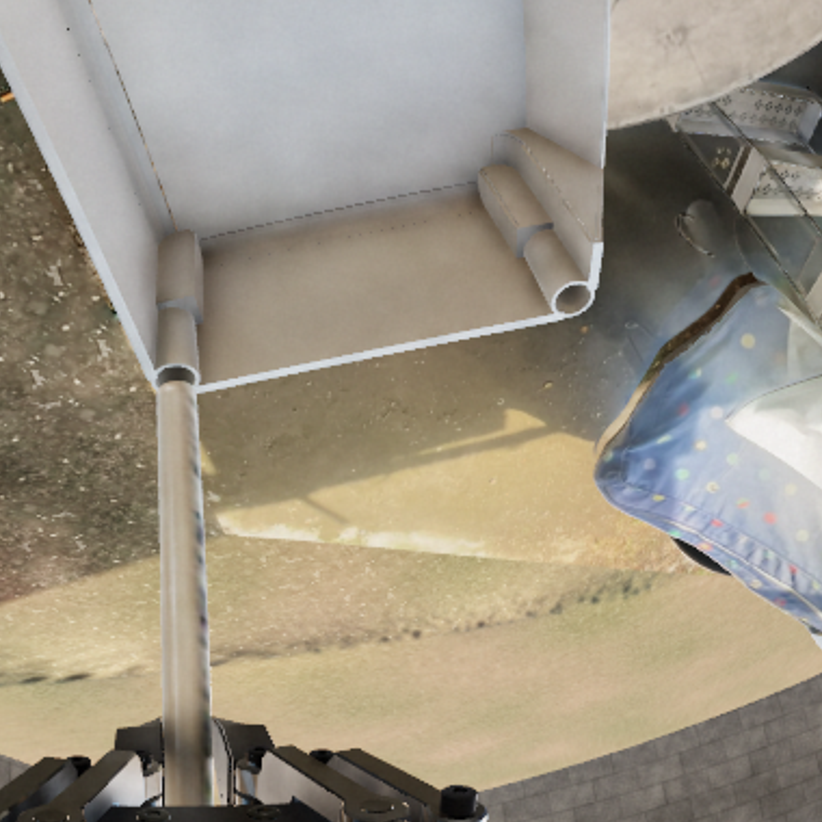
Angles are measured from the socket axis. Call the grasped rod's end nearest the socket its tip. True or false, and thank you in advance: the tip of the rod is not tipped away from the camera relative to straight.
True

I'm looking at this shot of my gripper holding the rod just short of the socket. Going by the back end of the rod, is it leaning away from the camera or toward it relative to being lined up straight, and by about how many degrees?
Away from the camera, 4°

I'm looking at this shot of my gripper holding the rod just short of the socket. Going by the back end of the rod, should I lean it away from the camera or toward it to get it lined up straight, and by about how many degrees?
Toward the camera, 4°

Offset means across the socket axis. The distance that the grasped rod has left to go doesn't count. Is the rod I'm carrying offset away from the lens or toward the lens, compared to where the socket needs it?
It's offset toward the lens.

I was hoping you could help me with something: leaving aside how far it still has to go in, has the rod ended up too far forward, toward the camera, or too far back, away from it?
forward
